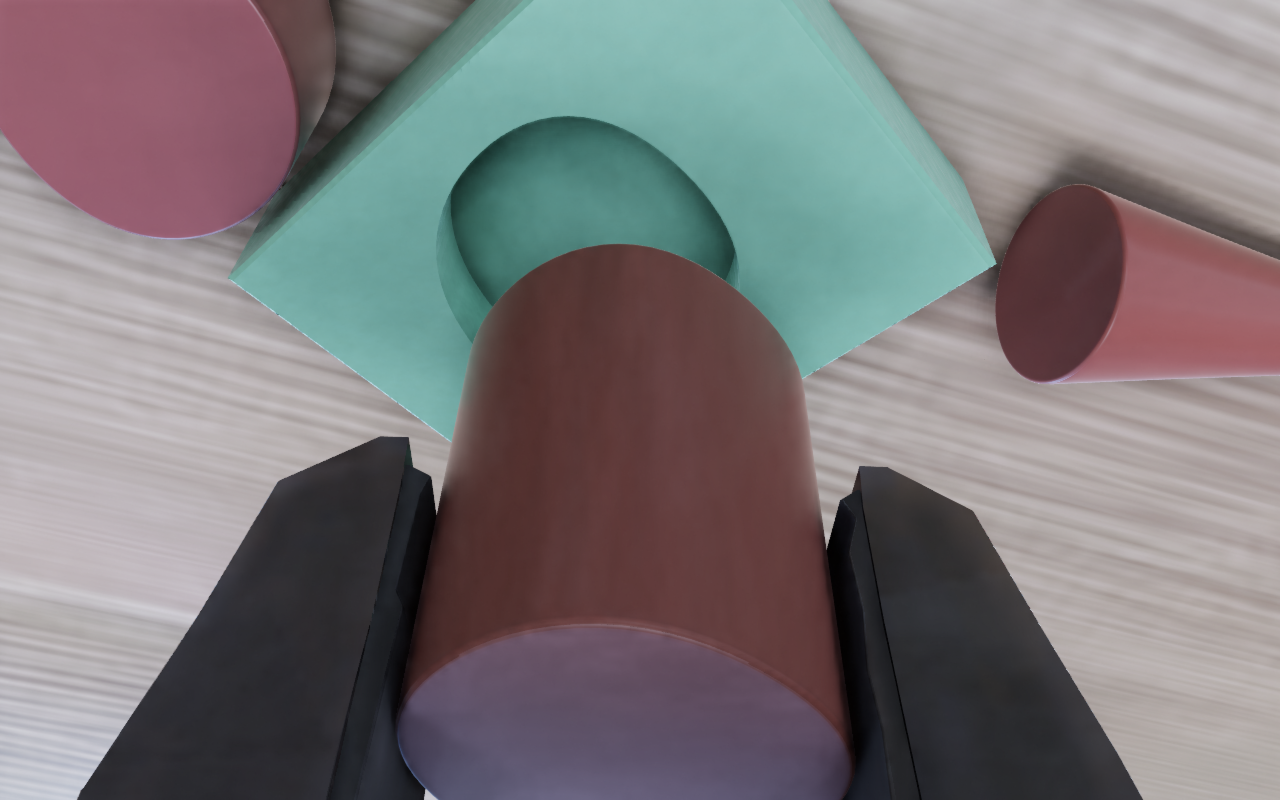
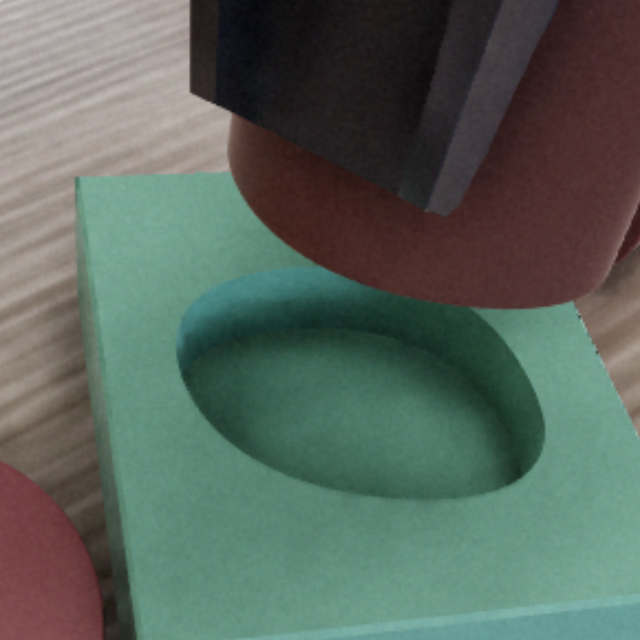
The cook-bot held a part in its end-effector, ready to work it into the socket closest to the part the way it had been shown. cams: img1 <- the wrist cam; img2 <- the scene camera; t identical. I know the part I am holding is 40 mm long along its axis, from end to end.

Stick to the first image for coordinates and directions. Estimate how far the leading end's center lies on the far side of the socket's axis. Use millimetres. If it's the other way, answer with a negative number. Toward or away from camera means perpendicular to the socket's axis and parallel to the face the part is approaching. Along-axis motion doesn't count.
-0.6
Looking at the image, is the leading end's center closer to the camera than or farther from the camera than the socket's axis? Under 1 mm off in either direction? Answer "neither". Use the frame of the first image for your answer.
neither
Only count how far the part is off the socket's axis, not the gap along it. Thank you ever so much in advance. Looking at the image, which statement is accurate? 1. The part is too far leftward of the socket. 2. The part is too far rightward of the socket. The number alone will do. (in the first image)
2
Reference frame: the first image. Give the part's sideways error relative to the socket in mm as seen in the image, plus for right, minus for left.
+6.4 mm
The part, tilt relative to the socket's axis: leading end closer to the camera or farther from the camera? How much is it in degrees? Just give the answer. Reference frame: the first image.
Closer, 4 deg
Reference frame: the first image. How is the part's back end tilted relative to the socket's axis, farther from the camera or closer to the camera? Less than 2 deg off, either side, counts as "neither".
Farther
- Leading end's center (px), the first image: (631, 398)
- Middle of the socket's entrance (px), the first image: (583, 281)
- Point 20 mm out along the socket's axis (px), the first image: (570, 393)
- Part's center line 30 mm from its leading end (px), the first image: (616, 658)
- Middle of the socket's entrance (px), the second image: (357, 375)
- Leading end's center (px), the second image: (414, 197)
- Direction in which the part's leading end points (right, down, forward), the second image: [-0.17, 0.65, 0.74]
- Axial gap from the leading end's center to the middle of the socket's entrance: 20.6 mm
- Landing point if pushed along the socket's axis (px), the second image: (384, 342)
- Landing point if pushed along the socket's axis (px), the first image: (638, 282)
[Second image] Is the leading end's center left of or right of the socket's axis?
Right
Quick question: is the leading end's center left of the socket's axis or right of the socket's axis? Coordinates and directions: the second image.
Right
